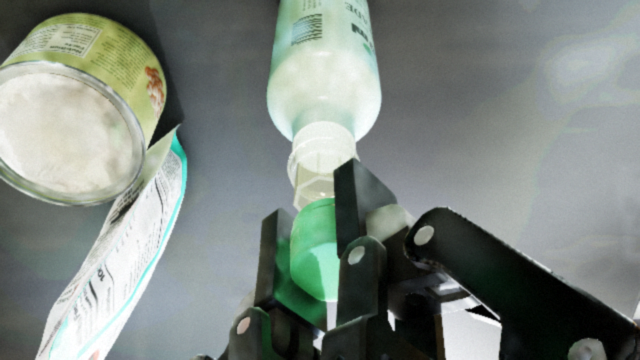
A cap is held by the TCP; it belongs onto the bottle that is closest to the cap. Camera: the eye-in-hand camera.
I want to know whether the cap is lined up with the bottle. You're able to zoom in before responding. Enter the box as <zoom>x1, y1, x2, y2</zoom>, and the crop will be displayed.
<zoom>220, 120, 440, 340</zoom>
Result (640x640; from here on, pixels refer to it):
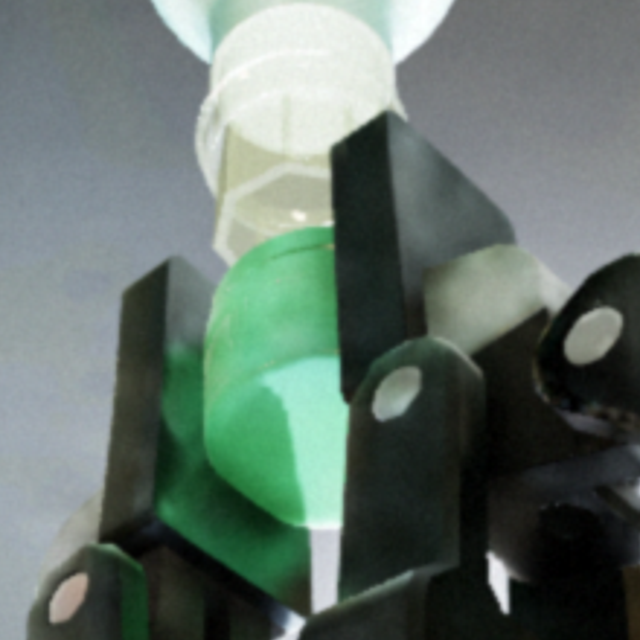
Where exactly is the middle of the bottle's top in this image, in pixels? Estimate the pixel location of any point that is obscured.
[302, 234]
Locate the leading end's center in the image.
[331, 318]
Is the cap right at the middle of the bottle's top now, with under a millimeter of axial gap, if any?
No
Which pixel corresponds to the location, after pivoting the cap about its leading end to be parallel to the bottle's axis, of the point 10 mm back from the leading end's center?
[332, 385]
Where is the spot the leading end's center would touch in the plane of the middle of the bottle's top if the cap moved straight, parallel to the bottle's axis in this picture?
[328, 203]
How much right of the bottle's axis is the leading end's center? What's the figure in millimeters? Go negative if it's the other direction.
2.9
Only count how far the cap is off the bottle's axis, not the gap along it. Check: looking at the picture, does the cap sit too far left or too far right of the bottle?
Too far right
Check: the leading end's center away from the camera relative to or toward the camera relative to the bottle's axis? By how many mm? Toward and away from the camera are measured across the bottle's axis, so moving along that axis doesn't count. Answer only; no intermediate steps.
4.4 mm toward
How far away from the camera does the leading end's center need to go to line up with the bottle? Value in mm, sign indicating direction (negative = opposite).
4.4
